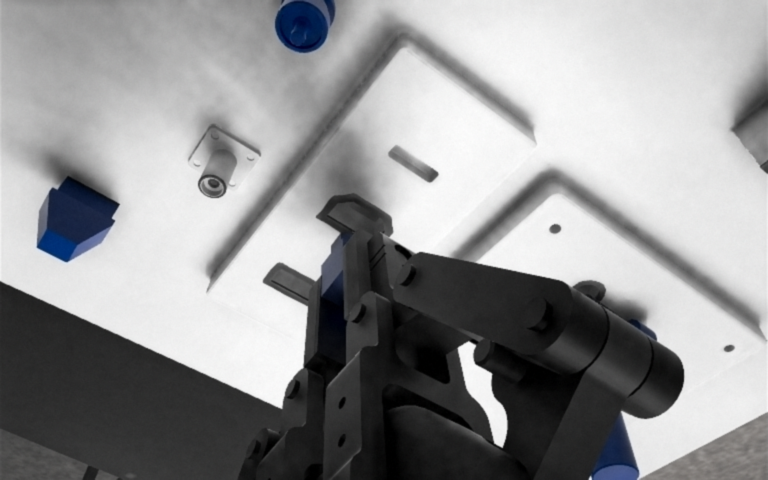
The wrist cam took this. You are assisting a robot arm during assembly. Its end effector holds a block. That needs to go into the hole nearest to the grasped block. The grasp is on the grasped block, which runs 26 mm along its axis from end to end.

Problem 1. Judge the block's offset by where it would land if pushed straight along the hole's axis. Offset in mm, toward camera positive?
-7 mm
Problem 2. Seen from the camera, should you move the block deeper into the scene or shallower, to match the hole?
Shallower
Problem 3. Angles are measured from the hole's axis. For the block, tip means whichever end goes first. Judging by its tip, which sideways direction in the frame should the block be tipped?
Right
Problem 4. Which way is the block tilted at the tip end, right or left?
Left
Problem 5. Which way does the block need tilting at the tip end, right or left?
Right
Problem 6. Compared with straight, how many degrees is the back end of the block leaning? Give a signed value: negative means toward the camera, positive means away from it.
-7°
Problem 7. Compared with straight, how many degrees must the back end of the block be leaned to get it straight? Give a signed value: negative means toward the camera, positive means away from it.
+7°
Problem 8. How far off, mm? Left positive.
-1 mm
